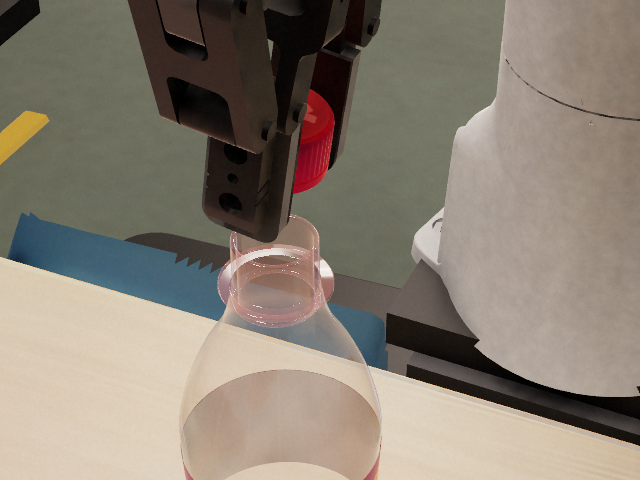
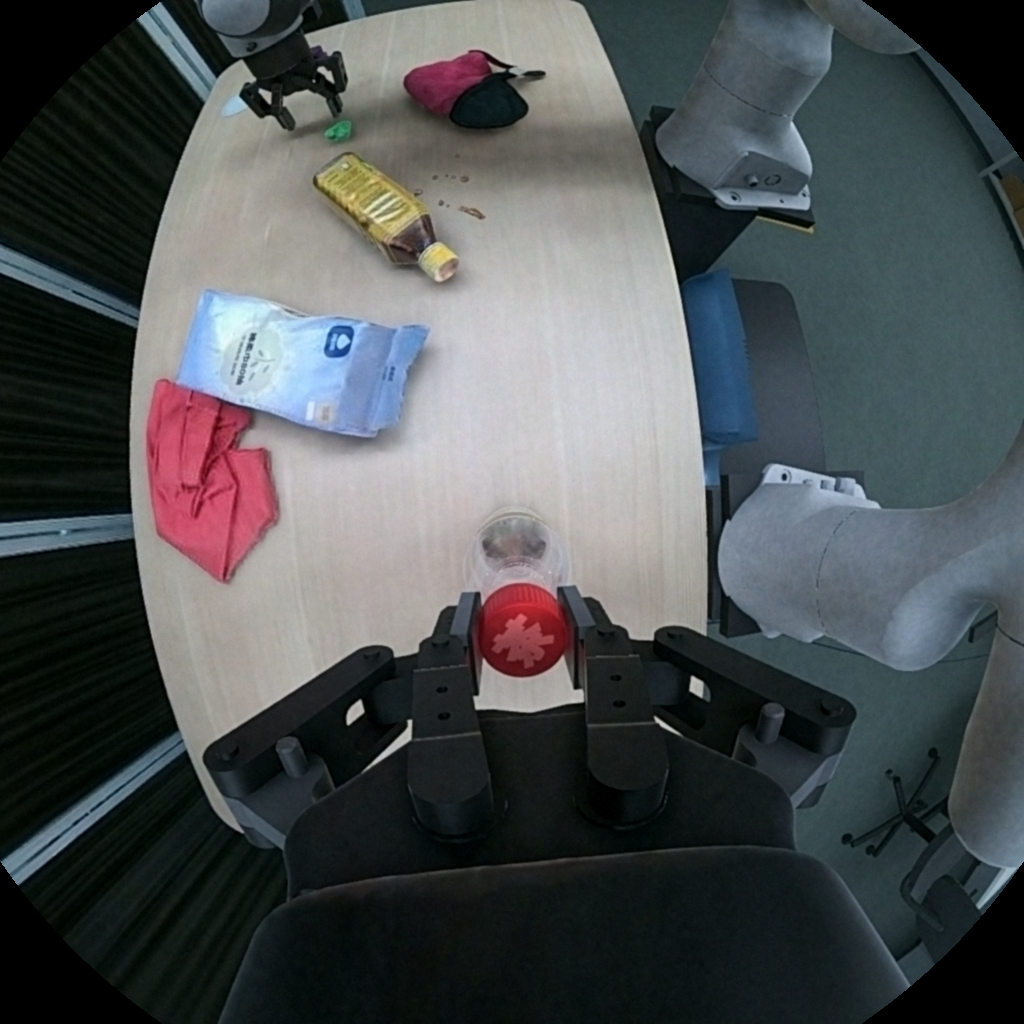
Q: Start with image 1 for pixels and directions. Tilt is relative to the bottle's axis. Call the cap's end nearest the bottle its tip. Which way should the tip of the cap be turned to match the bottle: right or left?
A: Right
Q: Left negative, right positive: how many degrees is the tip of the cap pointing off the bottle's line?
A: -8°
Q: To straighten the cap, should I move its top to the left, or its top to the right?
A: Top to the left
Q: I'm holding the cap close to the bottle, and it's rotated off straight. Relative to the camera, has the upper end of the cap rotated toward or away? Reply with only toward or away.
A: toward
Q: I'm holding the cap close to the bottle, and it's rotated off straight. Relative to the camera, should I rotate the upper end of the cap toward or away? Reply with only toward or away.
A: away
